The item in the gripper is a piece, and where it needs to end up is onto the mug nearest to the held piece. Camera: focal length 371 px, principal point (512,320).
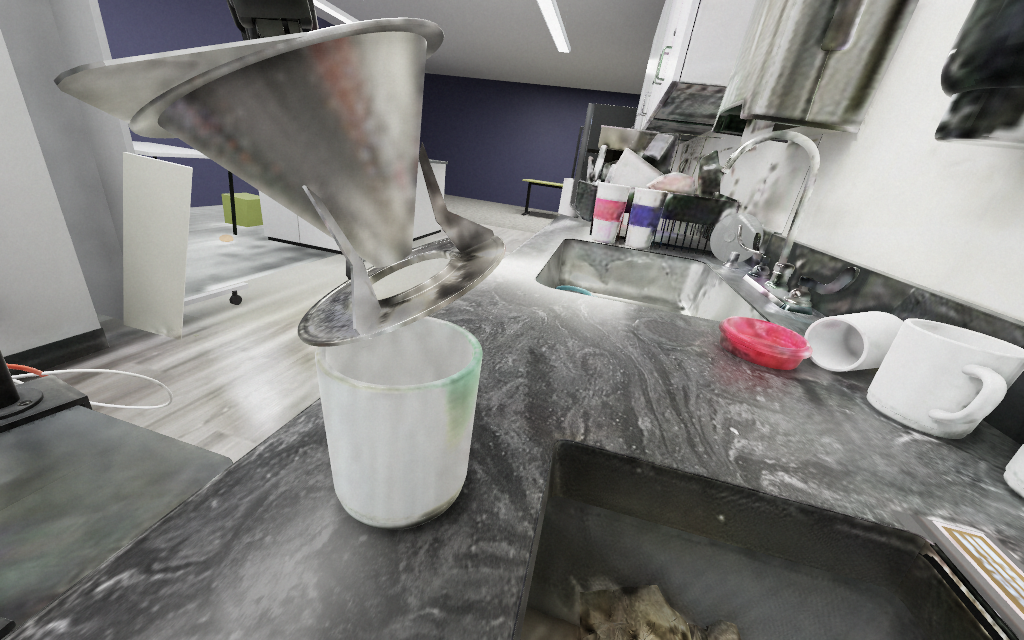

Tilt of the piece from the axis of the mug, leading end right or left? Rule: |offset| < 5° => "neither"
Right
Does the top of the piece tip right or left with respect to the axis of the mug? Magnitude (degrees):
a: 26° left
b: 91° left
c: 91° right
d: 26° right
a
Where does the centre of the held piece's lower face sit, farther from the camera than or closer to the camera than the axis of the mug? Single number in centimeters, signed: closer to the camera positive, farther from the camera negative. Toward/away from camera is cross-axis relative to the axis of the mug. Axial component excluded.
0.14
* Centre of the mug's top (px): (404,344)
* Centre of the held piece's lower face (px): (405,281)
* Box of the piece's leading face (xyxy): [299, 236, 505, 346]
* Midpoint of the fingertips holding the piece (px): (315,159)
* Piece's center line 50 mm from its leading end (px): (350,174)
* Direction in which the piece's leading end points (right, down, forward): [0.31, 0.83, 0.47]
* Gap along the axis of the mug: 3.43 cm
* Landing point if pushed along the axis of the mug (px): (404,346)
